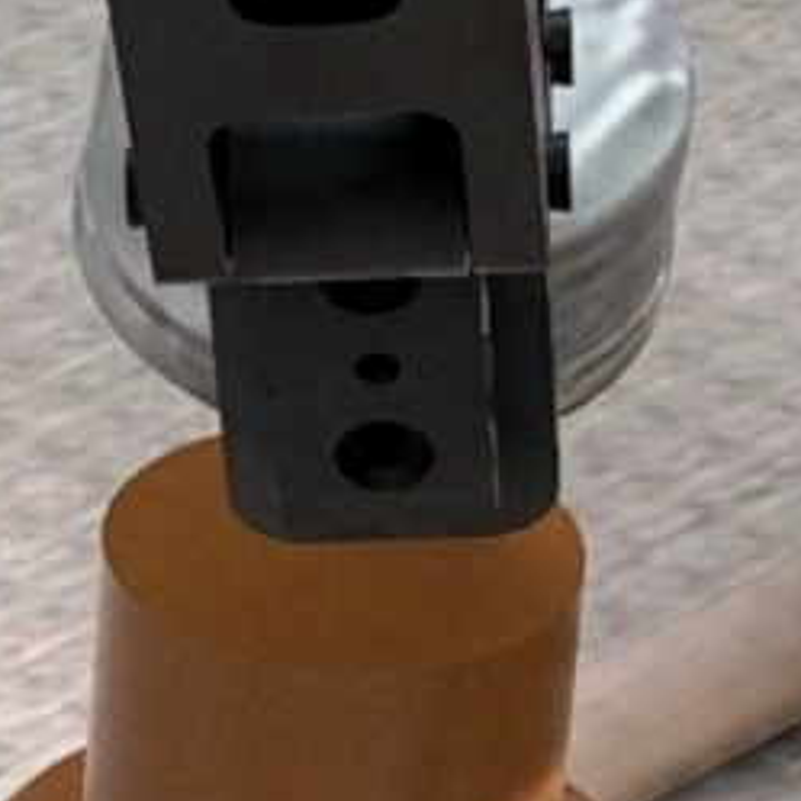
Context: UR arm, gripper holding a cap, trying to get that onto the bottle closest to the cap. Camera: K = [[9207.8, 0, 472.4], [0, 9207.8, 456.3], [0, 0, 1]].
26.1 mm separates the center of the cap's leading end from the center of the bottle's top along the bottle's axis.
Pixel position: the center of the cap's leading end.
(369, 245)
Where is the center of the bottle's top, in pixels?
(343, 543)
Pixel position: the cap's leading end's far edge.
(387, 45)
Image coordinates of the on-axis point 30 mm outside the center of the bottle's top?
(368, 166)
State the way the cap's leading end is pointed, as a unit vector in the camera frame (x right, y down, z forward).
[-0.12, 0.71, 0.70]
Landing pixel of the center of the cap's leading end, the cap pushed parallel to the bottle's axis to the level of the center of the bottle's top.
(347, 573)
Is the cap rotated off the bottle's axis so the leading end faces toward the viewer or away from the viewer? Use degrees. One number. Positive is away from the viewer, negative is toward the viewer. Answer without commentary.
14
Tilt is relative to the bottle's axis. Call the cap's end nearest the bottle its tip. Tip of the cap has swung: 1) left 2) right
1
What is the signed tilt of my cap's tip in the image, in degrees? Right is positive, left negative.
-4°
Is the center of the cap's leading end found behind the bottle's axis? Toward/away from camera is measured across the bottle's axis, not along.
no
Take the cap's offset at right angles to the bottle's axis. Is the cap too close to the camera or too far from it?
Too close
